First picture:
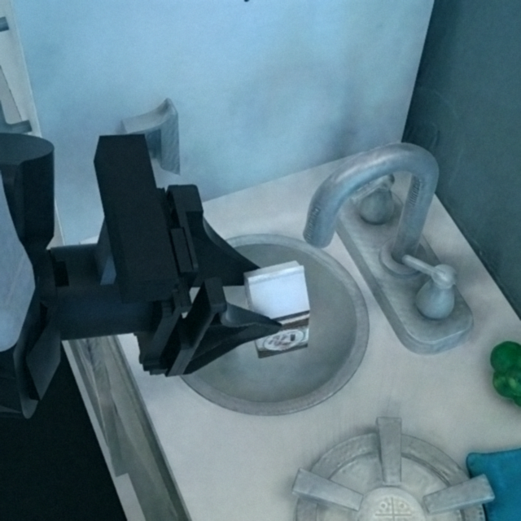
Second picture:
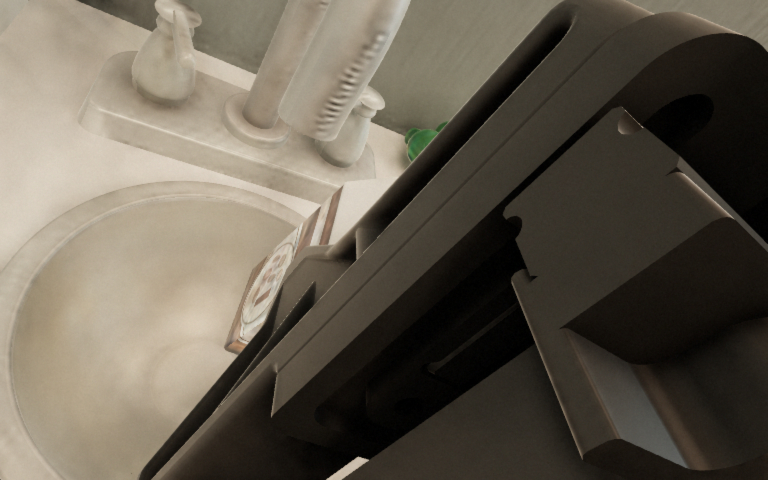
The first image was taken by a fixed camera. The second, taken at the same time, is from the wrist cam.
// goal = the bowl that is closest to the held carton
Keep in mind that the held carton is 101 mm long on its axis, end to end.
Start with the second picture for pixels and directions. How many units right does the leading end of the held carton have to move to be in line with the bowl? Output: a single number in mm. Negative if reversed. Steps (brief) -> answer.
Bottom at [280, 323], bowl at [227, 329]
Gap along the axis ≈ 11.5 mm
Pushed straight in, it lands at [271, 334]
Its miss has a component of 44.0 px right
Scale that way ≈ 2.38 px/mm
Offset = 44.0 / 2.38 = 18.5 mm
Answer: -18.5
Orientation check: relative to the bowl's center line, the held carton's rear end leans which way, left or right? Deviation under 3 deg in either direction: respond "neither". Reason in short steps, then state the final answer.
Bottom at [280, 323]
10 mm back along its center line: [292, 315]
If it were straight, that would be at [289, 312]
The difference has a component of 3.0 px right
At about 2.44 px/mm, that's 3.0 / 2.44 = 1.2 mm
Its rear end leans asin(1.2 / 10) = 7° that way, so its bottom points left
Answer: Right
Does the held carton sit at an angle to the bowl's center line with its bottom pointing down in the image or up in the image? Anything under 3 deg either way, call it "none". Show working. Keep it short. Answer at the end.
Bottom at [280, 323]
10 mm back along its center line: [292, 315]
If it were straight, that would be at [289, 312]
The difference has a component of 2.4 px down in the image
At about 2.21 px/mm, that's 2.4 / 2.21 = 1.1 mm
Its rear end leans asin(1.1 / 10) = 6° that way, so its bottom points up in the image
Answer: Up
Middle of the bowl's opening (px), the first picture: [265, 318]
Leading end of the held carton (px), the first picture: [277, 329]
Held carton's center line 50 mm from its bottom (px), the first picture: [276, 303]
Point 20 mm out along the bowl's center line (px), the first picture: [266, 304]
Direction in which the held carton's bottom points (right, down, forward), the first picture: [0.03, 0.43, 0.90]
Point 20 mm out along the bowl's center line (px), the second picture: [241, 308]
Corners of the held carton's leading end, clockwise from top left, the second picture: [253, 266], [328, 301], [309, 381], [222, 349]
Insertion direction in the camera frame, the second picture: [-0.50, 0.55, 0.67]
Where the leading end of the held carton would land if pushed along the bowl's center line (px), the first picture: [276, 337]
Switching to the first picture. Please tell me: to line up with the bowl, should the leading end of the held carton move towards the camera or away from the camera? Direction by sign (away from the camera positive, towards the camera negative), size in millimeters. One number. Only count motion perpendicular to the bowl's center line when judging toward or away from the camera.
15.8
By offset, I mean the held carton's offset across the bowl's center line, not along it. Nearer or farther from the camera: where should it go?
farther
